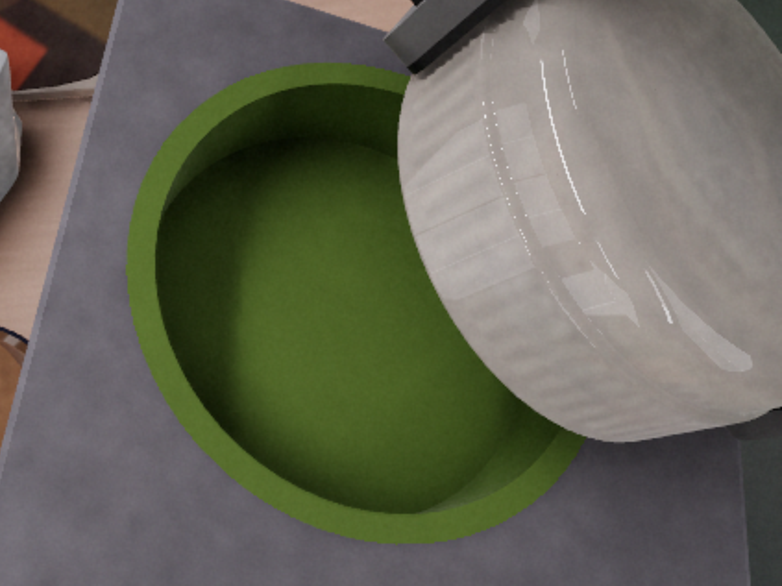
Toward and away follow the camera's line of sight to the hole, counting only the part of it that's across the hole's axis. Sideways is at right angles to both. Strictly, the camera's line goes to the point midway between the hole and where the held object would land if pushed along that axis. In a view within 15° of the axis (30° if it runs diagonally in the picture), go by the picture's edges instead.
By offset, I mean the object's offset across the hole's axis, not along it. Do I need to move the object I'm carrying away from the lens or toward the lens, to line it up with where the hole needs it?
I need to move it toward the lens.
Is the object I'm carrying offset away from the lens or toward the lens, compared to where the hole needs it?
It's offset away from the lens.
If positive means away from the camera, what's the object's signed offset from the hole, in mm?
+25.8 mm
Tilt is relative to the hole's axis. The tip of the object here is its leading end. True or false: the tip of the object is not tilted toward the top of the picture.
False
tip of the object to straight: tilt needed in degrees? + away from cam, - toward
+12°
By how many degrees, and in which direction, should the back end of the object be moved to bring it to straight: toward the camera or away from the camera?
12°, toward the camera
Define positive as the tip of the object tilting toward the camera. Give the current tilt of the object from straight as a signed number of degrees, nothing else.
12
